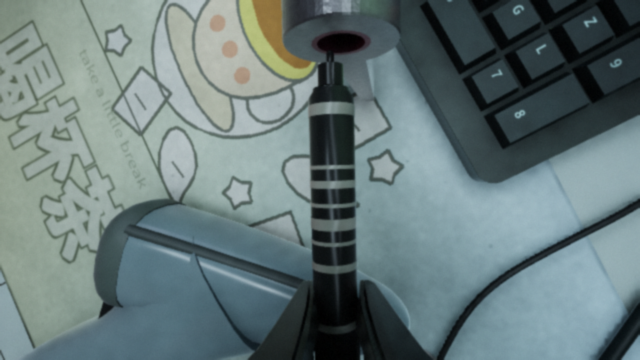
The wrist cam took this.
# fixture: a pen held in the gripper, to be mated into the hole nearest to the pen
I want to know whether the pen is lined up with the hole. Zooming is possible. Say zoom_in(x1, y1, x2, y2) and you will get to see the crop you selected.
zoom_in(200, 0, 420, 220)
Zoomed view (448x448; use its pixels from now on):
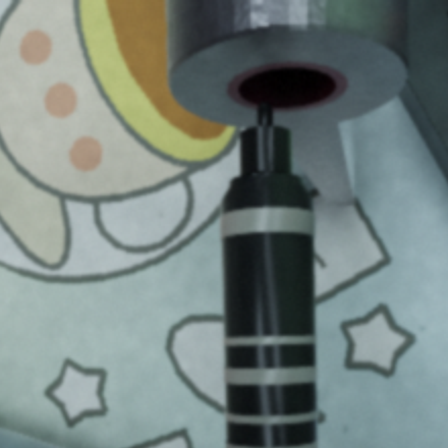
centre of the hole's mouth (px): [287, 89]
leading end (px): [264, 102]
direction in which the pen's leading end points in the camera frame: [-0.02, -1.00, -0.04]
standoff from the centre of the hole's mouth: 3 mm
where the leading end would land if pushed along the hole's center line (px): [264, 80]
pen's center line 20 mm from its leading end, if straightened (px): [267, 253]
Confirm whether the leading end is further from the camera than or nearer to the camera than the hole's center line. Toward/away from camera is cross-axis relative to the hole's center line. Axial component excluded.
nearer
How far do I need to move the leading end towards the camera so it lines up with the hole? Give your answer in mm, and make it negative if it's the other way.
-3
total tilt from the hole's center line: 1°
